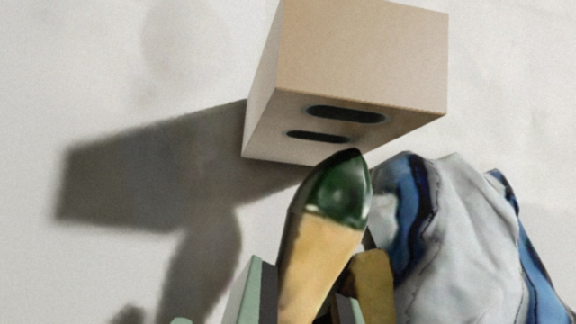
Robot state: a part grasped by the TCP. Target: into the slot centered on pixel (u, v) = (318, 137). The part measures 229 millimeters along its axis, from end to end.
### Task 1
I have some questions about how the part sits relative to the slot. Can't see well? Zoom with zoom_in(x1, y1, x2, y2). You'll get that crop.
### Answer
zoom_in(240, 54, 510, 324)
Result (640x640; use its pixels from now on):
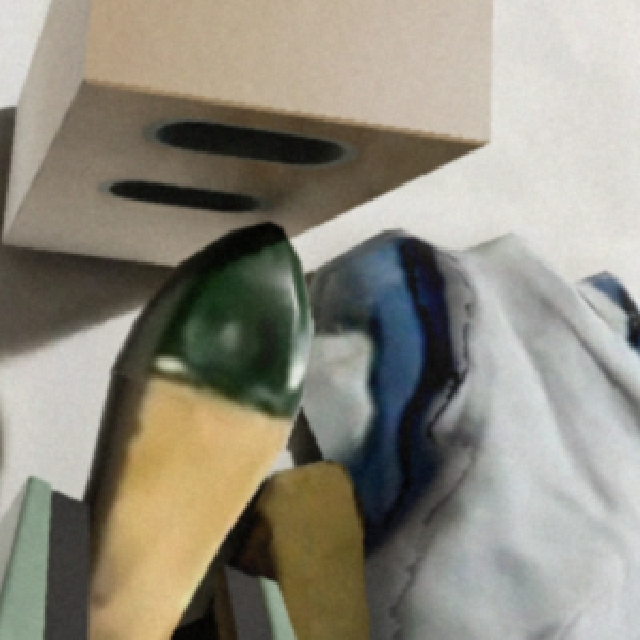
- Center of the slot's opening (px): (185, 197)
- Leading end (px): (274, 226)
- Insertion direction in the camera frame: [0.09, -0.98, 0.18]
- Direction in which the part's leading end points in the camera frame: [0.41, -0.89, 0.22]
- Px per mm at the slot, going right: 5.1
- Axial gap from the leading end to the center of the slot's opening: 3 mm
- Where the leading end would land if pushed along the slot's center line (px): (274, 214)
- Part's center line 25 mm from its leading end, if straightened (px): (267, 348)

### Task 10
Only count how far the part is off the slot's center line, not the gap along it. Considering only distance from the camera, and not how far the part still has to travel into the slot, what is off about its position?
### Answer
It is too far from the camera

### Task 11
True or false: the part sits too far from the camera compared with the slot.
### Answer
True

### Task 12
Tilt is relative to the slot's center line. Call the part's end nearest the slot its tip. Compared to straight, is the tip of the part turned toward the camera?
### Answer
No

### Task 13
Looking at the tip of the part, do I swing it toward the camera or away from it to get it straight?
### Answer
Toward

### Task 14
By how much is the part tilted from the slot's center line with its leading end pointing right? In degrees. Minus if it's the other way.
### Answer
18.6

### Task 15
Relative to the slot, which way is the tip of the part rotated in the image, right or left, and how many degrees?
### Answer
Right, 18.6 degrees
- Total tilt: 19.3°
